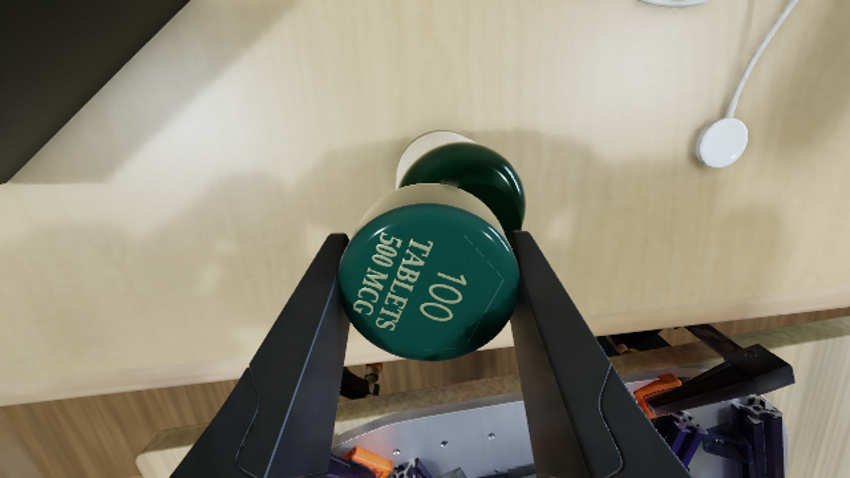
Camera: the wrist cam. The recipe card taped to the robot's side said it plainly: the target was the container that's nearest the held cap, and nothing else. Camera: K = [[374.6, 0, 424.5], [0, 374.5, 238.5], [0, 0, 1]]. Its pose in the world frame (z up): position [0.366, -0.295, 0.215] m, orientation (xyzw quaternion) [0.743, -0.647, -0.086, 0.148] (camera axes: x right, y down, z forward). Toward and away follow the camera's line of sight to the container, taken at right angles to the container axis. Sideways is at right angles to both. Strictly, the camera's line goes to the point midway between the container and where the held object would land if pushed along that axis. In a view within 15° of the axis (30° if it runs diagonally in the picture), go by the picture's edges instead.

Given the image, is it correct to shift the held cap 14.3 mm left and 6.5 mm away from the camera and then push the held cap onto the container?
No. That move goes the wrong way. Swing the held cap's rear end 7 deg right and 3 deg towards the camera, pivoting on its leading end. Move the held cap 14.3 mm right and 6.5 mm away from the camera. Then slide it straight on.
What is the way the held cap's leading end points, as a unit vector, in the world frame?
[0.10, -0.07, -0.99]
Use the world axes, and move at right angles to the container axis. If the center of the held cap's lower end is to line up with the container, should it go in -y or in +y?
-y
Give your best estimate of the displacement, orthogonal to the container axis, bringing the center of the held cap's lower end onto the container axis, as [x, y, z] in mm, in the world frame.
[1.5, -15.6, 0.0]
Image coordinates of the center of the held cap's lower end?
[429, 256]
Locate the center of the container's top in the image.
[473, 231]
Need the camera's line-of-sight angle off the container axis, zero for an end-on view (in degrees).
21
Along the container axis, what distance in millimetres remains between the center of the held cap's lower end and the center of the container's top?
22.1 mm
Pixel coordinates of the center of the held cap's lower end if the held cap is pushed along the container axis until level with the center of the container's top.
[424, 230]
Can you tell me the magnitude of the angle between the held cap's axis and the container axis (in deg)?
7
